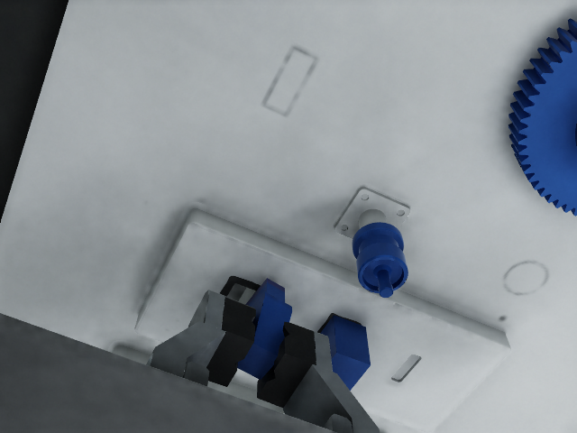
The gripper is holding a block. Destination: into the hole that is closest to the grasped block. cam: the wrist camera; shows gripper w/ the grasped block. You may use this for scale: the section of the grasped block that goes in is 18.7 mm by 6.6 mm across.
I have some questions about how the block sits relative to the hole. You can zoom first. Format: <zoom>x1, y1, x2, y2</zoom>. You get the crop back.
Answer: <zoom>120, 190, 340, 410</zoom>
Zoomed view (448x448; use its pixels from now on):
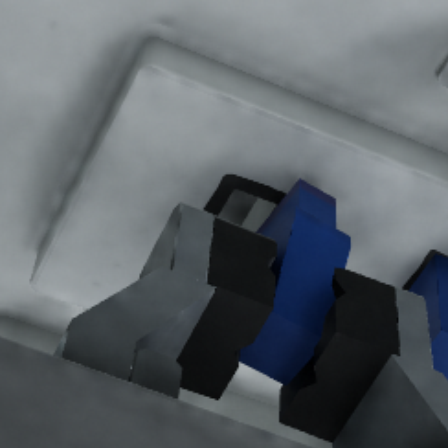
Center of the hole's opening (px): (230, 238)
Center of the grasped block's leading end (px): (283, 230)
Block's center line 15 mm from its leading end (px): (280, 293)
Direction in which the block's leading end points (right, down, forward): [-0.01, -0.48, 0.87]
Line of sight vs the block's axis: 37°
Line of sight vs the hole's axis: 43°
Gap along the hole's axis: 4 mm
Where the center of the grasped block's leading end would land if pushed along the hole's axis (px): (284, 212)
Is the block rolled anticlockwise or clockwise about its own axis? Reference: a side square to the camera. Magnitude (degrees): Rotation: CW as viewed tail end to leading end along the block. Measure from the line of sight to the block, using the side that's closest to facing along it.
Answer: 32° clockwise
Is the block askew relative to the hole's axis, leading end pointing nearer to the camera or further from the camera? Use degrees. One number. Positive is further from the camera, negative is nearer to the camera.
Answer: 6
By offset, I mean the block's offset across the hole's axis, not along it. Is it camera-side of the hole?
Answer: Yes.
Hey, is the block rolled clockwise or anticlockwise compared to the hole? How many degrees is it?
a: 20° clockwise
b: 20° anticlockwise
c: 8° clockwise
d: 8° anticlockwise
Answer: c
